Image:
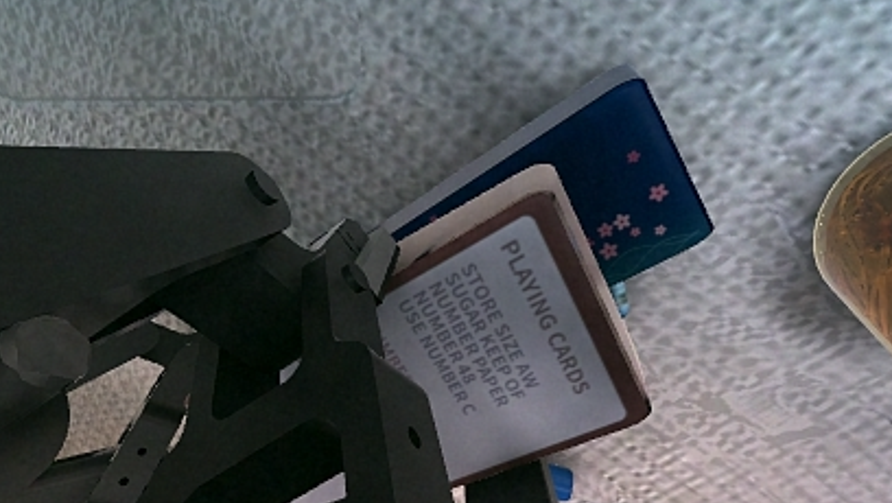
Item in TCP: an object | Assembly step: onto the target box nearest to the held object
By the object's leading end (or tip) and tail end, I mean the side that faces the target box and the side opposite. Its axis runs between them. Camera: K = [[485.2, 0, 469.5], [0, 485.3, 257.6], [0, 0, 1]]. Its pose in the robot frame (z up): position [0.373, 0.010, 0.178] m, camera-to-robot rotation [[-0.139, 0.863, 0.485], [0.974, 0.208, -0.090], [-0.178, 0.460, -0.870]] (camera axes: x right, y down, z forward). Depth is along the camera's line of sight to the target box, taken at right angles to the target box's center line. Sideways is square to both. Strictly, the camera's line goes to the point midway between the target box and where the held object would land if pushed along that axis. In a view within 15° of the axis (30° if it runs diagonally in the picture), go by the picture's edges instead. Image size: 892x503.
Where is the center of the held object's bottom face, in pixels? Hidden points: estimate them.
(414,351)
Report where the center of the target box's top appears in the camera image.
(439,296)
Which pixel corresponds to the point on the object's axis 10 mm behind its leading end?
(405,372)
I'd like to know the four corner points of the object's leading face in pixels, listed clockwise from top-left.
(209,349), (544,157), (656,353), (327,480)
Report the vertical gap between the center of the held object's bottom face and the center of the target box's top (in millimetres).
27
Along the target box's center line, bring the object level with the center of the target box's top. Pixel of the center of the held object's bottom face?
(436,301)
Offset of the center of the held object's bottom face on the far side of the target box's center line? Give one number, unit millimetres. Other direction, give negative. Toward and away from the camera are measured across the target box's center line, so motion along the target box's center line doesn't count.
2
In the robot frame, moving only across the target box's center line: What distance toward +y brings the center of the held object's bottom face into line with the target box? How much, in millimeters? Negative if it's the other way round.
1
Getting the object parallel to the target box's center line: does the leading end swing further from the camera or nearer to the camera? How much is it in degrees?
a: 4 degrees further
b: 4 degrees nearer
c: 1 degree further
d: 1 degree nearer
b
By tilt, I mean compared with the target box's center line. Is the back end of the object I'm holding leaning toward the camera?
Yes.
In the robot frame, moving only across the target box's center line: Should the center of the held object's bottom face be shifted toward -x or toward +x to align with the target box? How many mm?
2 mm -x
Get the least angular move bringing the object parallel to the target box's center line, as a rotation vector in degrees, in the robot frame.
[1, 4, 0]
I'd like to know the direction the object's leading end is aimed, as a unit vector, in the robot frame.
[0.06, -0.01, -1.00]
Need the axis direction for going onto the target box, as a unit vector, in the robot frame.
[0.00, 0.00, -1.00]
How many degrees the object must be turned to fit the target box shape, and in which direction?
3° counterclockwise
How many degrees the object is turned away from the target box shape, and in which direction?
3° clockwise
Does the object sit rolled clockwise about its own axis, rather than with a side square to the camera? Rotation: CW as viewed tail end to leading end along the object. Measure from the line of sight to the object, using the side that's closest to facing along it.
Yes
